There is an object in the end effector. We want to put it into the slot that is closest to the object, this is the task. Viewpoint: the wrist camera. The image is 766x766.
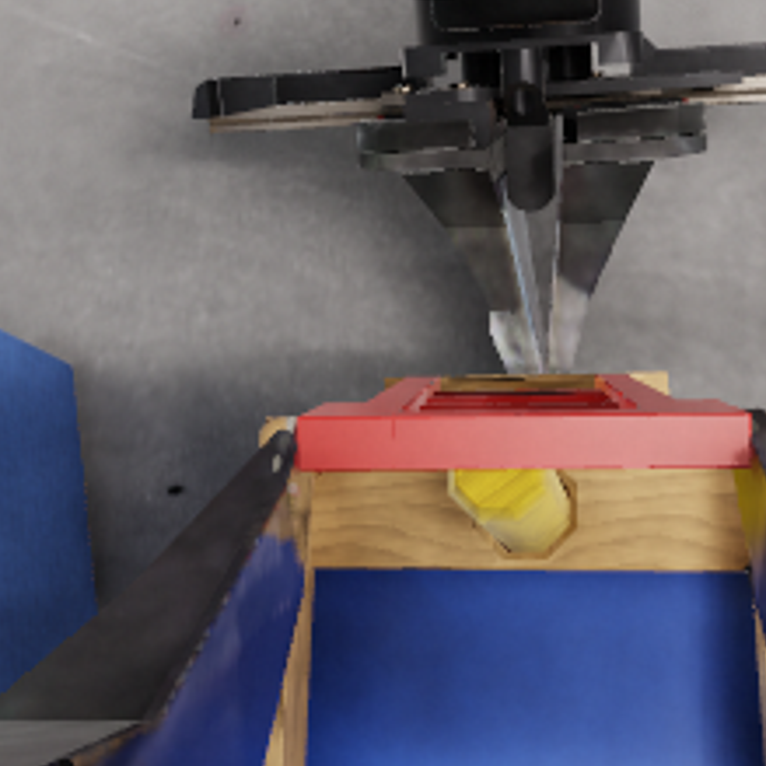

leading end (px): (517, 391)
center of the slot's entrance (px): (523, 406)
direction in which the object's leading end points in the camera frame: [0.07, 0.06, 1.00]
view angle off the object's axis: 4°
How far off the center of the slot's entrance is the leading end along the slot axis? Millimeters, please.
Hard to tell when looking along the axis: probably 4 to 31 mm. A look from the side would settle it.
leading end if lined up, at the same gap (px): (519, 399)
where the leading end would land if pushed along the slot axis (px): (520, 398)
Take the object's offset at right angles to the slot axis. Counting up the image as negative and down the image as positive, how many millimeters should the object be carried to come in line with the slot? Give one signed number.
+1.7 mm
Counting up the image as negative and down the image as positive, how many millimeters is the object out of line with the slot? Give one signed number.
-1.7 mm
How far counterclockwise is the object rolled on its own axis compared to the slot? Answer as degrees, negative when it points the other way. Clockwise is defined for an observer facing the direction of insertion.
0
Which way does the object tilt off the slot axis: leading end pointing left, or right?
left
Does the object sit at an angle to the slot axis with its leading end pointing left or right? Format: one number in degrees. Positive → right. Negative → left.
-5
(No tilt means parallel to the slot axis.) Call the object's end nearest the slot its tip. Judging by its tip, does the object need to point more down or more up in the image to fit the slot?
down
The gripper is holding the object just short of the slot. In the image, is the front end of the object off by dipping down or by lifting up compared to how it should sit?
up
